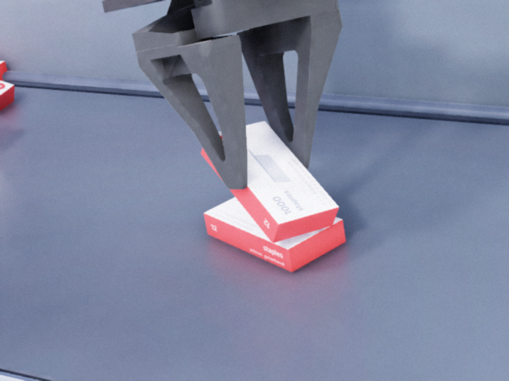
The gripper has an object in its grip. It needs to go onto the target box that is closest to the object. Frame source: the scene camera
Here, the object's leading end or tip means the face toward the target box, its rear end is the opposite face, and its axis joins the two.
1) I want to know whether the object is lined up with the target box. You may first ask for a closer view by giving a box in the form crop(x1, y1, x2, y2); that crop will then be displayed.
crop(120, 80, 370, 330)
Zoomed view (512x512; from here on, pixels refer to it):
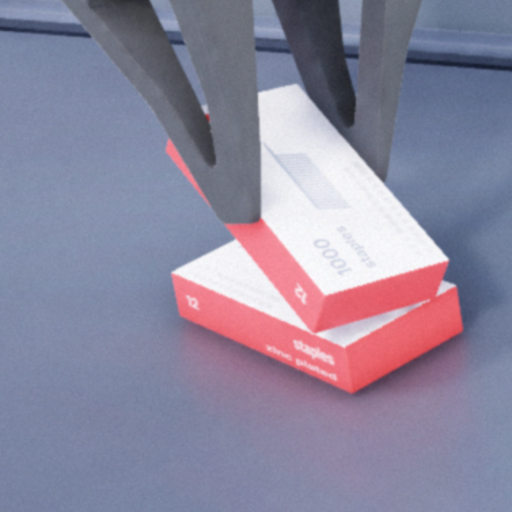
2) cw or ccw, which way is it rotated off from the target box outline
cw
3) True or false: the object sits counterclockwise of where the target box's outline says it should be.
False.
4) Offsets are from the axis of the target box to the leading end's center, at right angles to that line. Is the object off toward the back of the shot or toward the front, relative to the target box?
Toward the front
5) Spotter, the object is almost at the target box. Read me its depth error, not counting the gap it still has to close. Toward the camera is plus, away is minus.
+4.4 mm
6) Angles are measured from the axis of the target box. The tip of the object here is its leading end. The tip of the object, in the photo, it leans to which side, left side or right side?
left
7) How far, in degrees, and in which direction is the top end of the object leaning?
20° to the right
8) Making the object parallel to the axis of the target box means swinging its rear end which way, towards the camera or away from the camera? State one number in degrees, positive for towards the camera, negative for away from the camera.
-17
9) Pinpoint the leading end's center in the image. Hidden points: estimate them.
[298, 223]
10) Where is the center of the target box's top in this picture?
[310, 277]
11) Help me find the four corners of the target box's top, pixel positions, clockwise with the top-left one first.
[167, 270], [279, 213], [459, 285], [343, 348]
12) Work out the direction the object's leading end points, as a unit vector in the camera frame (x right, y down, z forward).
[-0.22, 0.73, 0.65]
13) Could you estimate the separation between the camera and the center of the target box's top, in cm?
66.5 cm
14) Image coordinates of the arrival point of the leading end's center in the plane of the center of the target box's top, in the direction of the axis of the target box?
[309, 286]
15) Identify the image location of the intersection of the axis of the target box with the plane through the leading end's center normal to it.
[299, 215]
